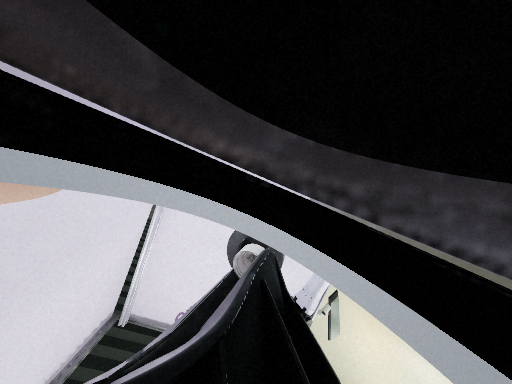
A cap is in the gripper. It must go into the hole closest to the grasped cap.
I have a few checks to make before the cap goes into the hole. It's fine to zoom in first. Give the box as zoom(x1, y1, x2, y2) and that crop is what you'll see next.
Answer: zoom(210, 200, 310, 300)
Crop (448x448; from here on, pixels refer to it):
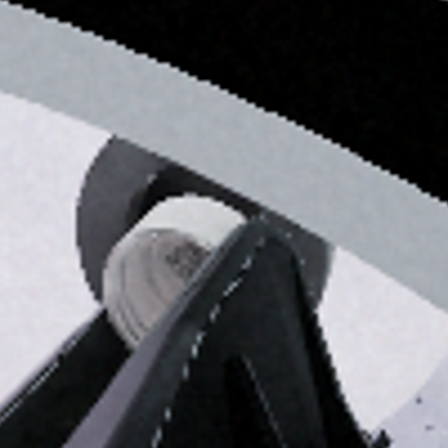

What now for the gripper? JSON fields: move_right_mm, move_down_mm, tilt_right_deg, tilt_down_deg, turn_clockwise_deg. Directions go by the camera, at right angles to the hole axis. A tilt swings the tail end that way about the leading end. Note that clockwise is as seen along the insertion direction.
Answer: {"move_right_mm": -5.0, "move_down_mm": -0.7, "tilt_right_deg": 3, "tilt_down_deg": -12, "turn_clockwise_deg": 0}
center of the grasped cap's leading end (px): (204,262)
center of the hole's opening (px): (194,240)
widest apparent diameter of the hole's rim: 159 px
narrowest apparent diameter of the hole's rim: 139 px
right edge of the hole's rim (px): (268,249)
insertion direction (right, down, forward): [0.30, 0.03, 0.95]
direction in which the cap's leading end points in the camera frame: [0.35, -0.18, 0.92]
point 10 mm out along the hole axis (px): (177,258)
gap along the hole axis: 8.6 mm
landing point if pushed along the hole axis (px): (216,246)
